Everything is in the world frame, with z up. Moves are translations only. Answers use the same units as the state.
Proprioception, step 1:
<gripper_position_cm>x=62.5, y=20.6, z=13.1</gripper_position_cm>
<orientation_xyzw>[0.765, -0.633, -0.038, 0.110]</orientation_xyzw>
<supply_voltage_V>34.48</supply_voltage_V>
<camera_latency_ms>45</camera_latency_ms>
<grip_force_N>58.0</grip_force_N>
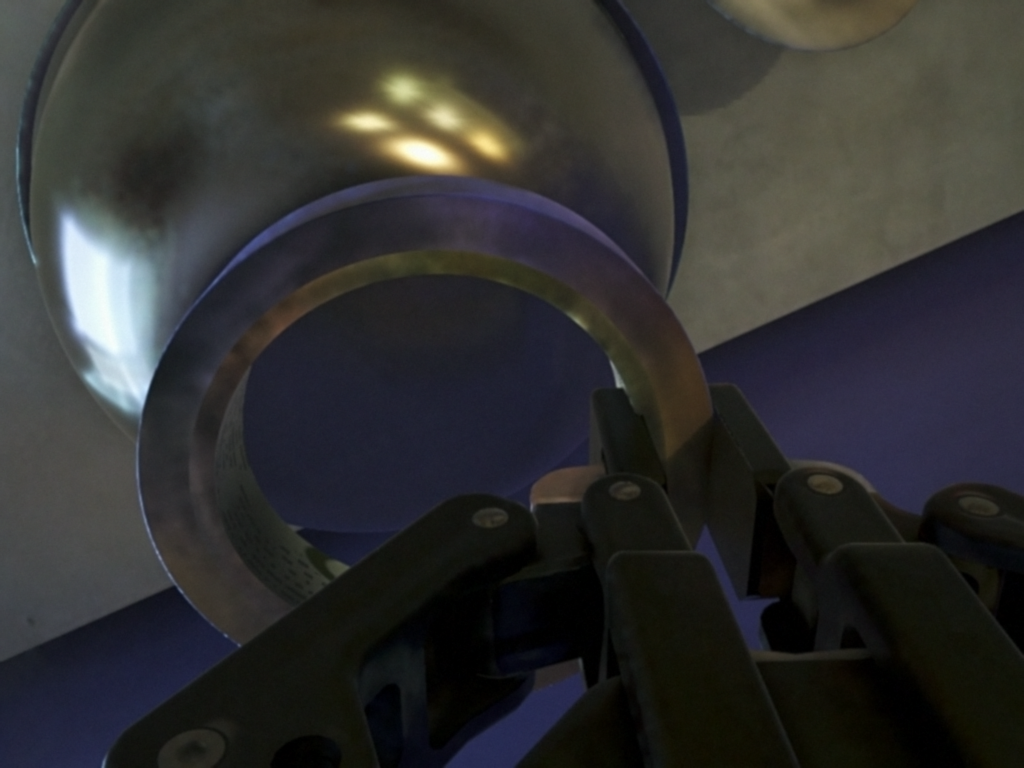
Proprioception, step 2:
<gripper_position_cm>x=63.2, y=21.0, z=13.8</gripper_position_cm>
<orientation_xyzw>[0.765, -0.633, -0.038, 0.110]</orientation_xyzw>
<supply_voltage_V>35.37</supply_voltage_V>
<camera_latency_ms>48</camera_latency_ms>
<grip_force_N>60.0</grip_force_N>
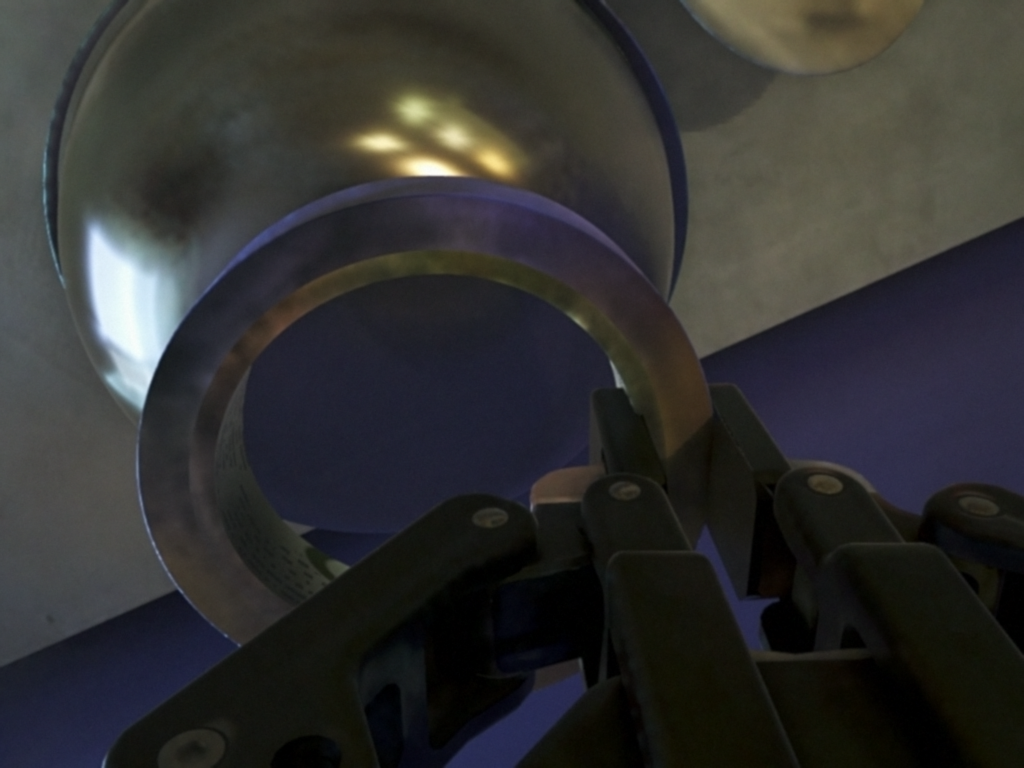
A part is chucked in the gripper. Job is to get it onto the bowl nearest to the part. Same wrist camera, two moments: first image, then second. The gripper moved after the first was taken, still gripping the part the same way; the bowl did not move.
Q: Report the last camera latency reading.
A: 48 ms
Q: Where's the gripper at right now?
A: x=63.2, y=21.0, z=13.8
